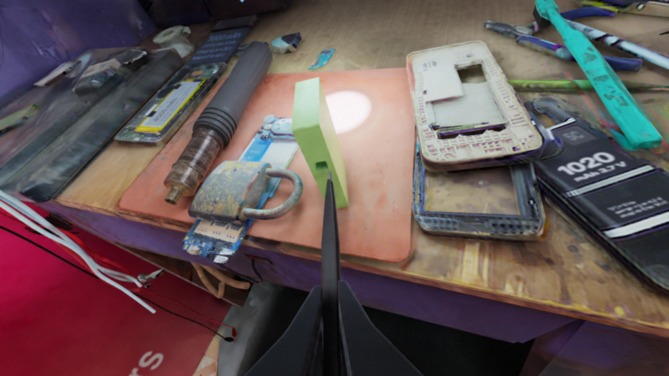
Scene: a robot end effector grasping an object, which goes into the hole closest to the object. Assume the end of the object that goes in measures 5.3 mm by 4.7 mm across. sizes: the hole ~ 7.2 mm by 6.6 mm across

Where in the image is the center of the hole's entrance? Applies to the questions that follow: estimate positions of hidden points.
(320, 166)
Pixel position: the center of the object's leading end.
(329, 170)
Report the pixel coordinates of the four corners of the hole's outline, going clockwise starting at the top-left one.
(312, 163), (325, 160), (328, 168), (316, 171)
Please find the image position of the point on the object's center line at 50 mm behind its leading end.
(330, 257)
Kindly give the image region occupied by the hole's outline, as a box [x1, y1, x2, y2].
[312, 160, 328, 171]
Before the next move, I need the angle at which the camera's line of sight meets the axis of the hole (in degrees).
47.7 degrees
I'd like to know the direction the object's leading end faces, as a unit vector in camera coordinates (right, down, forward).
[-0.01, -0.81, 0.59]
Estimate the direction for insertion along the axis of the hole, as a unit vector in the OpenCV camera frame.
[-0.04, -0.79, 0.61]
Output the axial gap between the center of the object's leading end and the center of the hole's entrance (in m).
0.001 m
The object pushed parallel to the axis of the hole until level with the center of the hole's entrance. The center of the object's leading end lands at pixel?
(329, 169)
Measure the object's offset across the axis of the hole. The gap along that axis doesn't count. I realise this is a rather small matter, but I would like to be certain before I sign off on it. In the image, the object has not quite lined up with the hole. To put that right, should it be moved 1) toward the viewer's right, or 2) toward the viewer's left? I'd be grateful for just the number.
2
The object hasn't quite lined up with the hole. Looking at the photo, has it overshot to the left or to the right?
It has overshot to the right.
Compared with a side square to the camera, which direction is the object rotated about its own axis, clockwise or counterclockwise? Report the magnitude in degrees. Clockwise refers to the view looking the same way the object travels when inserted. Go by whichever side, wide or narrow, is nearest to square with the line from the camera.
Hard to tell from this view: somewhere between 24.0 degrees counterclockwise and 60.0 degrees counterclockwise. A closer look or another angle would help.
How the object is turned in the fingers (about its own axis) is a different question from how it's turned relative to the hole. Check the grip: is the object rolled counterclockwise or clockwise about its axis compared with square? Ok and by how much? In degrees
Hard to tell from this view: somewhere between 2.0 degrees counterclockwise and 38.0 degrees counterclockwise. A closer look or another angle would help.
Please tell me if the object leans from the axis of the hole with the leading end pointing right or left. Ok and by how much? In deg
right, 1.4 degrees
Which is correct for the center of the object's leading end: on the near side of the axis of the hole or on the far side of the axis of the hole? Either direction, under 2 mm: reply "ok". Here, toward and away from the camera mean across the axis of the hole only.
far side
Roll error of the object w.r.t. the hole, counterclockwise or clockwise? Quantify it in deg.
Can't tell exactly from this view: probably between 11.0 degrees counterclockwise and 47.0 degrees counterclockwise. I'd look again from closer, or from another side.
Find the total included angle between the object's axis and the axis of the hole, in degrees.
1.8 degrees
